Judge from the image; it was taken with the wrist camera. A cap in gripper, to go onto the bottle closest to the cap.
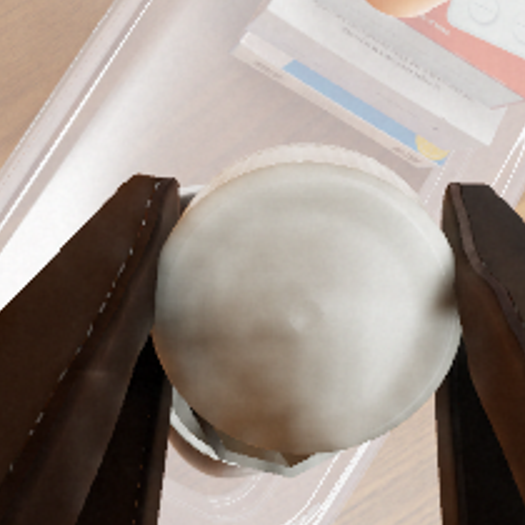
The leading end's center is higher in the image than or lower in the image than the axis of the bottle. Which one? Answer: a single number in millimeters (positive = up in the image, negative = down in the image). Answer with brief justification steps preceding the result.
Leading end at (306, 278), bottle at (284, 386)
Gap along the axis ≈ 13.1 mm
Pushed straight on, it lands at (281, 269)
Its miss has a component of 117.0 px up in the image
Scale that way ≈ 7.91 px/mm
Offset = 117.0 / 7.91 = 14.8 mm
So: 14.8
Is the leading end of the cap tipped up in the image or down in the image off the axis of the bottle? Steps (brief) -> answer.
Leading end at (306, 278)
10 mm back along its center line: (306, 301)
If it were straight, that would be at (329, 287)
The difference has a component of 13.9 px down in the image
At about 9.99 px/mm, that's 13.9 / 9.99 = 1.4 mm
Its rear end leans asin(1.4 / 10) = 8° that way, so its leading end points up in the image
So: Up
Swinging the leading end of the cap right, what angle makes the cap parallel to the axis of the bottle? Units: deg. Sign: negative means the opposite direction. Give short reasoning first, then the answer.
Leading end at (306, 278)
10 mm back along its center line: (306, 301)
If it were straight, that would be at (329, 287)
The difference has a component of 22.6 px left
At about 10.12 px/mm, that's 22.6 / 10.12 = 2.2 mm
Its rear end leans asin(2.2 / 10) = 13° that way, so its leading end points right
So: -13
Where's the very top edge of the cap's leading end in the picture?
(306, 143)
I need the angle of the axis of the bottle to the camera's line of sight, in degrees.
17°
